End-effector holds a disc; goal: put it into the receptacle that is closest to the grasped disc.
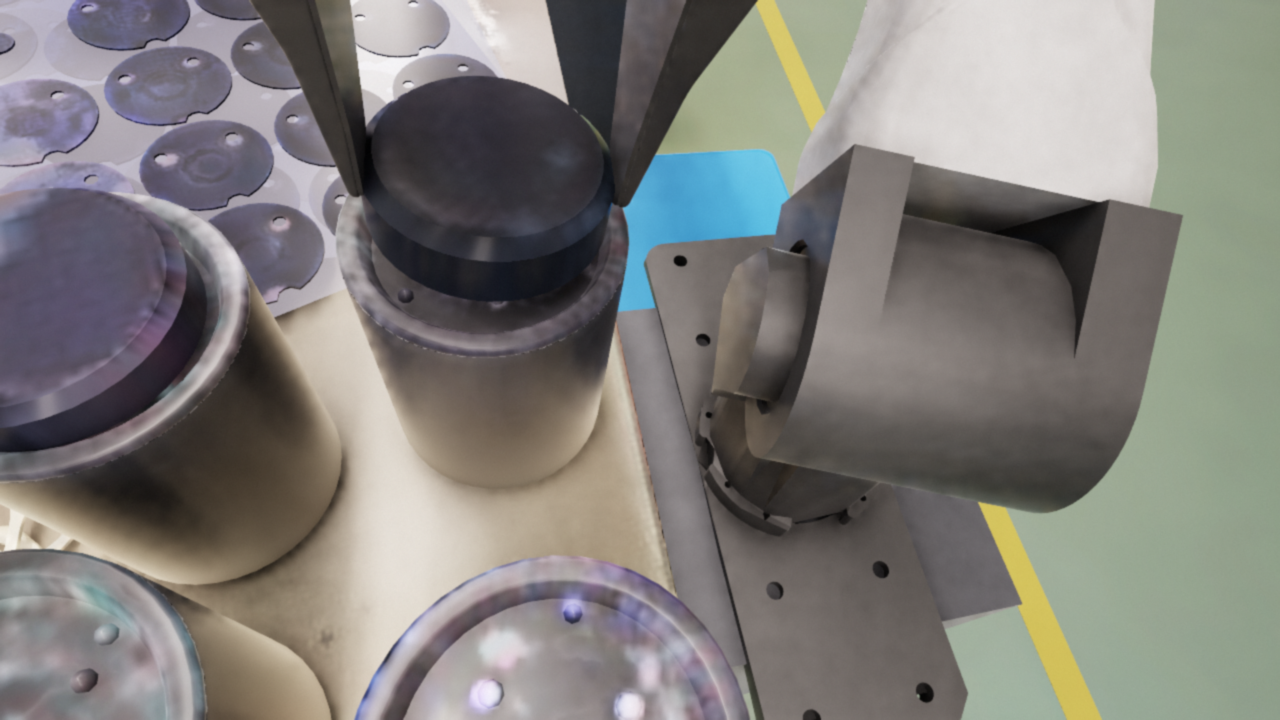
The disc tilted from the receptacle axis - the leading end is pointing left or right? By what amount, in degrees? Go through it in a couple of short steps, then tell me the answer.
Leading end at [490, 205]
10 mm back along its center line: [490, 175]
If it were straight, that would be at [487, 176]
The difference has a component of 3.1 px right
At about 4.34 px/mm, that's 3.1 / 4.34 = 0.7 mm
Its back end leans asin(0.7 / 10) = 4° that way, so its leading end points left
Answer: Left, 4°
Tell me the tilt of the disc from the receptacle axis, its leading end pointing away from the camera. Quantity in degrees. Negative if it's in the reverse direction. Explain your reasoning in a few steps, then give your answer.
Leading end at [490, 205]
10 mm back along its center line: [490, 175]
If it were straight, that would be at [487, 176]
The difference has a component of 0.9 px away from the camera
At about 3.19 px/mm, that's 0.9 / 3.19 = 0.3 mm
Its back end leans asin(0.3 / 10) = 2° that way, so its leading end points toward the camera
Answer: -2
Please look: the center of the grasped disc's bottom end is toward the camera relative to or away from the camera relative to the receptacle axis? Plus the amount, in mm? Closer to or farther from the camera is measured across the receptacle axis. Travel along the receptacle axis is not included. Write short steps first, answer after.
Leading end at [490, 205], receptacle at [486, 226]
Gap along the axis ≈ 4.7 mm
Pushed straight in, it lands at [490, 218]
Its miss has a component of 8.3 px away from the camera
Scale that way ≈ 3.1 px/mm
Offset = 8.3 / 3.1 = 2.7 mm
Answer: Away, 2.7 mm
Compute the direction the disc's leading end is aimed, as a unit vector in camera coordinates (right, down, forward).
[-0.20, 0.52, 0.83]
